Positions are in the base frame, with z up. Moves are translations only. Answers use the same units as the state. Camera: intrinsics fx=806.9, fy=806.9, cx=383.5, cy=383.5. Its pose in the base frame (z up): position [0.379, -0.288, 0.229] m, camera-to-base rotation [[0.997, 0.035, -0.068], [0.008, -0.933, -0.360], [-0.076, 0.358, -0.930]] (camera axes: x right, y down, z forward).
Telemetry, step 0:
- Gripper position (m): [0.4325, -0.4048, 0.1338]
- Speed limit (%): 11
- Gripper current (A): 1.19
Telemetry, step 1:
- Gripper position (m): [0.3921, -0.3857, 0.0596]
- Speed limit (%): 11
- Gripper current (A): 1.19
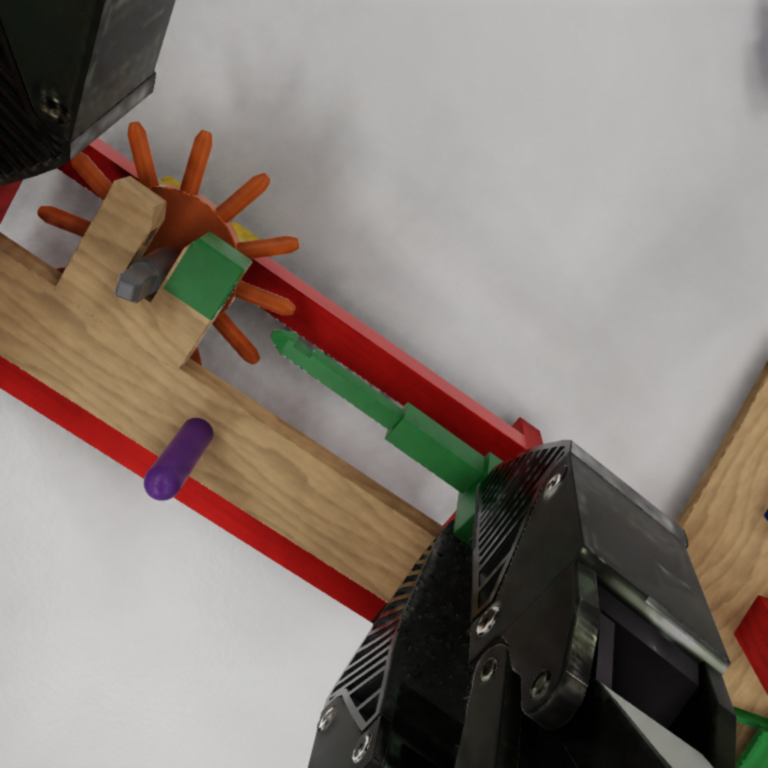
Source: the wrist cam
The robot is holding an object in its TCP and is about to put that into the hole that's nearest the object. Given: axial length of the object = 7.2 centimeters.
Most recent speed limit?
11%
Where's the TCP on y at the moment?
-0.3857
